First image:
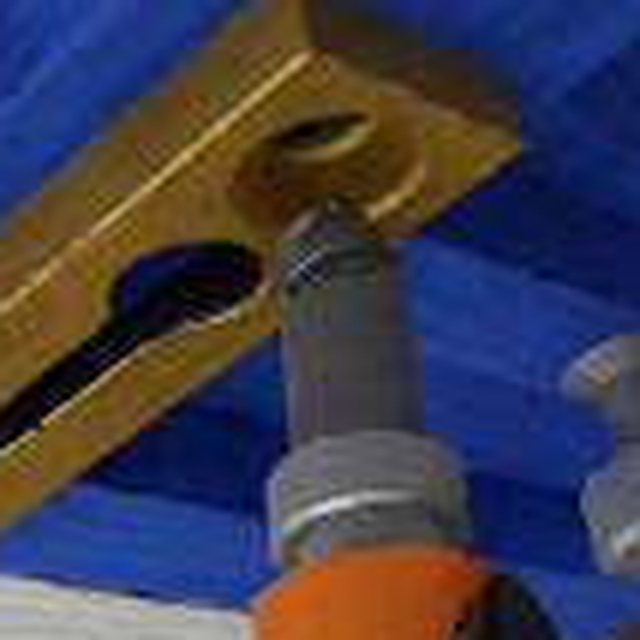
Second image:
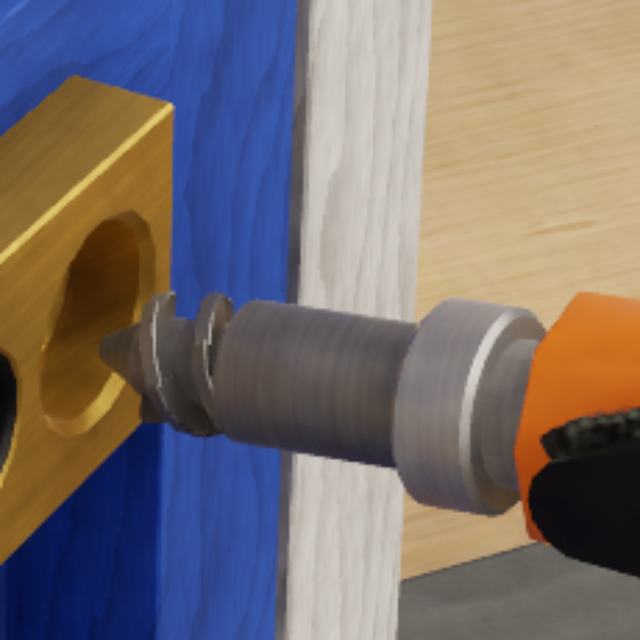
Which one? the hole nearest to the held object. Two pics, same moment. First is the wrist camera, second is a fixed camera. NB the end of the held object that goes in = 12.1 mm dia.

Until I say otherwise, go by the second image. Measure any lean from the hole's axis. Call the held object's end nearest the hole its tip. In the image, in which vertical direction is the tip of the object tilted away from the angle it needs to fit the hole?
Down
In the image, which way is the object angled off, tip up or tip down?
Tip down
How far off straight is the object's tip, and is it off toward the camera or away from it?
6.7°, away from the camera
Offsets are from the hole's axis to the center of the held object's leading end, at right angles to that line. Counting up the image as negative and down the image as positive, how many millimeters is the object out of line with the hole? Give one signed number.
+1.9 mm
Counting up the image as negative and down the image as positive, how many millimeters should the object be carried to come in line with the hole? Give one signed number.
-1.9 mm
